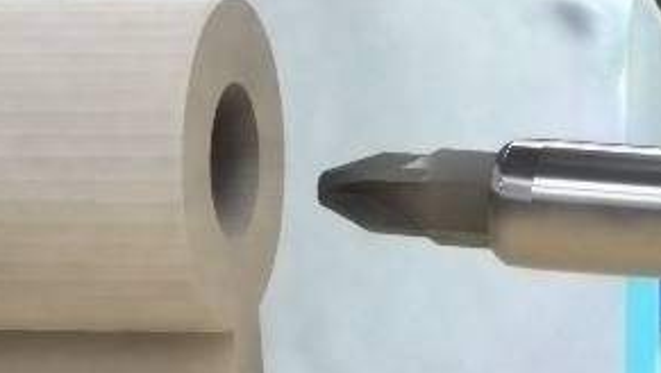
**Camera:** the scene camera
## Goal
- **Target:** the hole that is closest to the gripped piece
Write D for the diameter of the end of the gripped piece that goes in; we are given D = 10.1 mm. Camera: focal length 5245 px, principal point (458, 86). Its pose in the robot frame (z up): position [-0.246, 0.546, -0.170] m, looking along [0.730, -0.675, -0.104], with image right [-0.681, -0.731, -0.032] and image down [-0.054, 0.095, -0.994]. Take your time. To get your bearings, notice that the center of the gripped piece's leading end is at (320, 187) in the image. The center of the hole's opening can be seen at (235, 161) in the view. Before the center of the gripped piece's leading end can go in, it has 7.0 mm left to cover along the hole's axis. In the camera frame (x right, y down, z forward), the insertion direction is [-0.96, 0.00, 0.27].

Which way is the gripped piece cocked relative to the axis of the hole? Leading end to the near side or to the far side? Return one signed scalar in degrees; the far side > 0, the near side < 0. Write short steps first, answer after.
Leading end at (320, 187)
20 mm back along its center line: (573, 207)
If it were straight, that would be at (571, 188)
The difference has a component of 2.2 px to the far side
At about 3.25 px/mm, that's 2.2 / 3.25 = 0.7 mm
Its tail end leans asin(0.7 / 20) = 2° that way, so its leading end points to the near side
So: -2
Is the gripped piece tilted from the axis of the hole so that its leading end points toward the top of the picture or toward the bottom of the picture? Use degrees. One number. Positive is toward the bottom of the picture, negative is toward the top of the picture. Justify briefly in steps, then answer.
Leading end at (320, 187)
20 mm back along its center line: (573, 207)
If it were straight, that would be at (571, 188)
The difference has a component of 18.9 px toward the bottom of the picture
At about 13.13 px/mm, that's 18.9 / 13.13 = 1.4 mm
Its tail end leans asin(1.4 / 20) = 4° that way, so its leading end points toward the top of the picture
So: -4
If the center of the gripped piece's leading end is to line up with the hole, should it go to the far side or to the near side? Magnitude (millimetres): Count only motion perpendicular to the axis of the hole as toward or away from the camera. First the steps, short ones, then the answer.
Leading end at (320, 187), hole at (235, 161)
Gap along the axis ≈ 7.0 mm
Pushed straight in, it lands at (234, 187)
Its miss has a component of 0.1 px to the near side
Scale that way ≈ 4.0 px/mm
Offset = 0.1 / 4.0 = 0.0 mm
So: 0.0 mm
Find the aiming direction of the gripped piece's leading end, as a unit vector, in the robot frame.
[0.84, 0.54, 0.08]
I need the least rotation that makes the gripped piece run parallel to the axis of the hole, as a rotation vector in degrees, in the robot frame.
[-2, 4, -1]
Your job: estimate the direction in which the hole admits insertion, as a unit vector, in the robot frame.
[0.85, 0.52, 0.00]
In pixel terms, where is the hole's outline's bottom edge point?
(234, 242)
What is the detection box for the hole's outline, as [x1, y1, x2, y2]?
[209, 81, 259, 242]
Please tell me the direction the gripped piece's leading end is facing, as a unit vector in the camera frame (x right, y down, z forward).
[-0.97, -0.07, 0.24]
